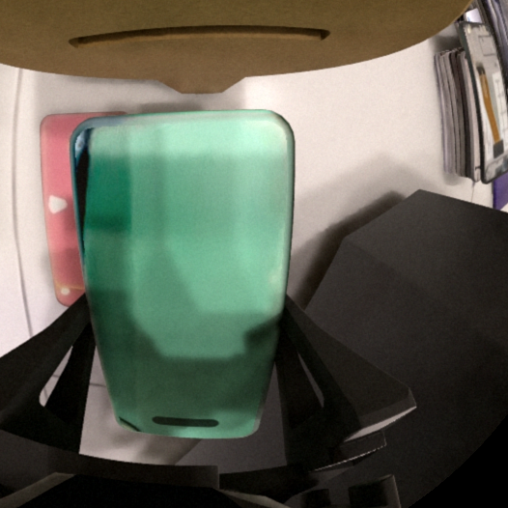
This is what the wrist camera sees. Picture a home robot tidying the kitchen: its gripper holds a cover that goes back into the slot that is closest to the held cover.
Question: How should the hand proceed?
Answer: Shift the cover 8 mm right and 14 mm towards the camera. Then guide it straight in.
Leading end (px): [176, 111]
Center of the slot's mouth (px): [199, 32]
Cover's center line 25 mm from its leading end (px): [179, 185]
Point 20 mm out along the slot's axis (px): [201, 96]
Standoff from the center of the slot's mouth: 23 mm
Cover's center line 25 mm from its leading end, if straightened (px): [178, 185]
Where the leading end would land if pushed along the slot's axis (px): [174, 46]
